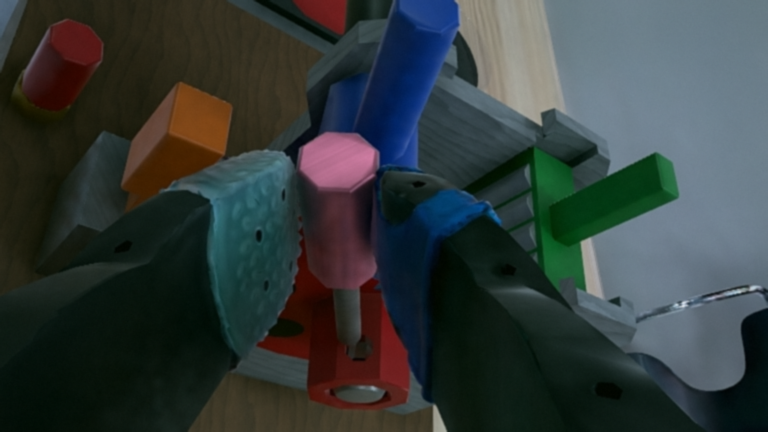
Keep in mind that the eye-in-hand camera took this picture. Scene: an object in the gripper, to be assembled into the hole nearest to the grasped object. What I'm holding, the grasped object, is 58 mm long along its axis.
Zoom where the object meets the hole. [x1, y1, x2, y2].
[260, 230, 410, 380]
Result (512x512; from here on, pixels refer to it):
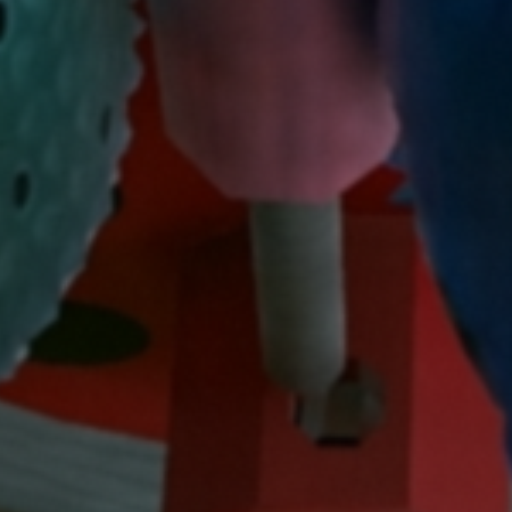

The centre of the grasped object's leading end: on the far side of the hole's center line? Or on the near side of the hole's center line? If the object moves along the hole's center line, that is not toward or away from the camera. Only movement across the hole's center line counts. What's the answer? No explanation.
Far side

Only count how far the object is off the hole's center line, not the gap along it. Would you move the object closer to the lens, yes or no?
Yes

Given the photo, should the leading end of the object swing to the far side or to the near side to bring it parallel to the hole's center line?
Far side
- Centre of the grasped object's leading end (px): (305, 371)
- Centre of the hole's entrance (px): (338, 401)
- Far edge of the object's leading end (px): (304, 339)
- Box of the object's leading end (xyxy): [268, 339, 341, 404]
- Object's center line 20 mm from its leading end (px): (294, 207)
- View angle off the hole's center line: 20 degrees
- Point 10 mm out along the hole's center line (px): (337, 340)
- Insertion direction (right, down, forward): [-0.02, 0.51, 0.86]
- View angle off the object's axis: 27 degrees
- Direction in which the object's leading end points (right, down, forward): [-0.01, 0.59, 0.81]
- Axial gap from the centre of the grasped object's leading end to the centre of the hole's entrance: 0.9 mm
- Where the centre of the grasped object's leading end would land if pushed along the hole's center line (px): (305, 377)
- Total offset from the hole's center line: 2.6 mm
